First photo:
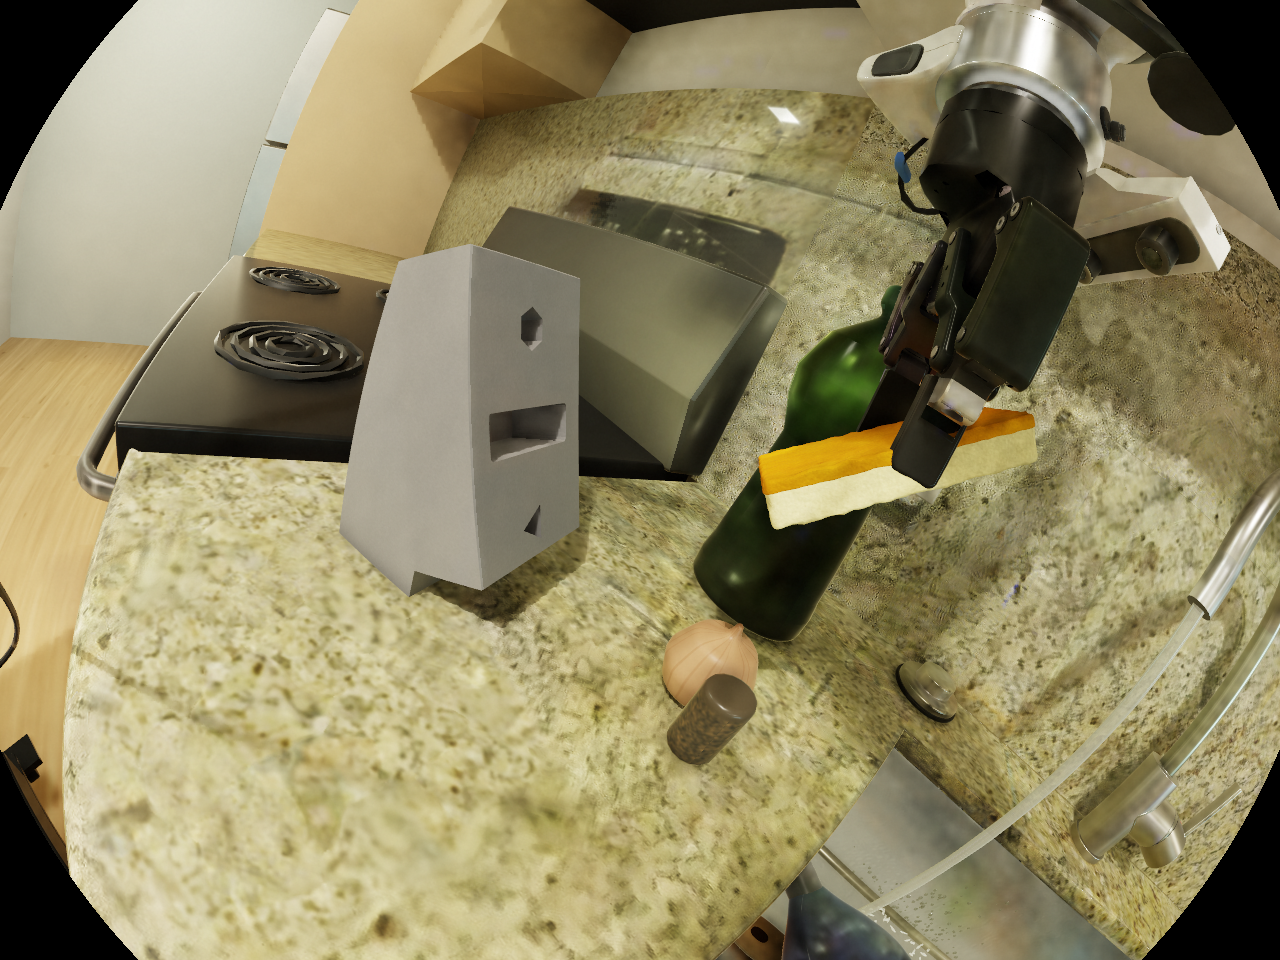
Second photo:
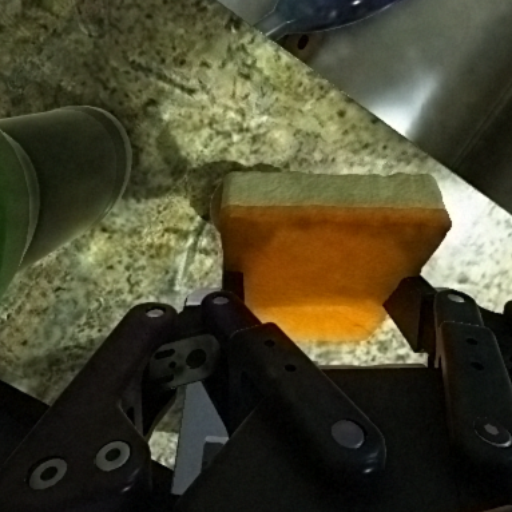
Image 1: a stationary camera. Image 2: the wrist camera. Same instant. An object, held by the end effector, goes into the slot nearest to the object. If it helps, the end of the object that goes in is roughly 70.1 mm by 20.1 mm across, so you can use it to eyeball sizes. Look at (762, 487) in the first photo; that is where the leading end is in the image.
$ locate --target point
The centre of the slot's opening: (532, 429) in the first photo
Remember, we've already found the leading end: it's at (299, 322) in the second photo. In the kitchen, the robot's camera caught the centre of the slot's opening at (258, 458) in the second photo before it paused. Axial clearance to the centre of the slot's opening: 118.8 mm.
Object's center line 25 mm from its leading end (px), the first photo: (818, 474)
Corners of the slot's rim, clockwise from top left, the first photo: (488, 414), (565, 402), (566, 440), (490, 463)
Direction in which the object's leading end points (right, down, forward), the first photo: [-0.93, 0.23, 0.27]
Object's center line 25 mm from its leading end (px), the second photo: (304, 304)
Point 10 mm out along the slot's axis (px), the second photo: (260, 451)
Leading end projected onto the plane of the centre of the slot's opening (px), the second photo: (266, 430)
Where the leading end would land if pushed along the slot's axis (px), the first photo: (527, 463)

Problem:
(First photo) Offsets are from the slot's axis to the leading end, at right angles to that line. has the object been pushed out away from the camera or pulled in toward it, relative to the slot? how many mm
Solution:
pulled in toward the camera, 2.2 mm

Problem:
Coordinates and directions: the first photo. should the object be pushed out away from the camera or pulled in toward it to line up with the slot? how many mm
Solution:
pushed out away from the camera, 2.2 mm

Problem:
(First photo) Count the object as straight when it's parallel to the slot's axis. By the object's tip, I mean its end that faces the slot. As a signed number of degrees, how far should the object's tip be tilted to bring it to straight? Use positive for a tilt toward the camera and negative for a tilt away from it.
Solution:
-4°

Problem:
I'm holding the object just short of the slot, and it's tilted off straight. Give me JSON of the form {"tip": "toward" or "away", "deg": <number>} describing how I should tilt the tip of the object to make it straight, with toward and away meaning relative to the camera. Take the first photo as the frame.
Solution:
{"tip": "away", "deg": 4}

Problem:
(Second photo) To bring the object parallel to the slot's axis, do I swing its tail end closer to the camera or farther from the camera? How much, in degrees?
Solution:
19° farther

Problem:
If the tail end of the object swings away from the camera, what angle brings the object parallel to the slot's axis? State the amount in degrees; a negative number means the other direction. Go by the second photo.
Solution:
19
